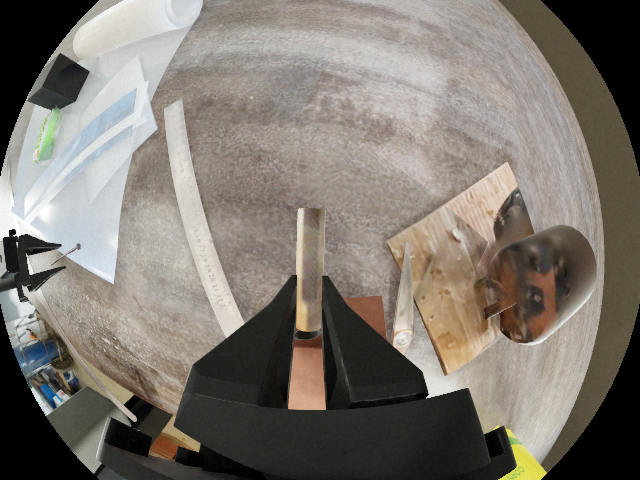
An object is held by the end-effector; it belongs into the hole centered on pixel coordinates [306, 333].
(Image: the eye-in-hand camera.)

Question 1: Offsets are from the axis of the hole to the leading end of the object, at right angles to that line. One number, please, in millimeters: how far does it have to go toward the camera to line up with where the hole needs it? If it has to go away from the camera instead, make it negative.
-10.7 mm
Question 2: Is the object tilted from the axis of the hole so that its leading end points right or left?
Left
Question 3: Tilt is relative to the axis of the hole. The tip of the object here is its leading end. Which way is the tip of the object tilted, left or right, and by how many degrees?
Left, 8 degrees
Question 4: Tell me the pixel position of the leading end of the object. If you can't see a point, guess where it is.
(308, 326)
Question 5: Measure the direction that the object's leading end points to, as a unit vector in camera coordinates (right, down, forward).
[-0.03, 1.00, 0.04]
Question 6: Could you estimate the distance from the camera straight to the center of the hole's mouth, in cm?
13.8 cm
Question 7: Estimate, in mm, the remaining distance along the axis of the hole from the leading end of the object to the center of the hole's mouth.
9.8 mm
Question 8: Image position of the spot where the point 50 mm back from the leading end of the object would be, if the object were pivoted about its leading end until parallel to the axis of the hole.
(296, 234)
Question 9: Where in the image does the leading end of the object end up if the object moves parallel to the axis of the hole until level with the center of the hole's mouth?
(310, 341)
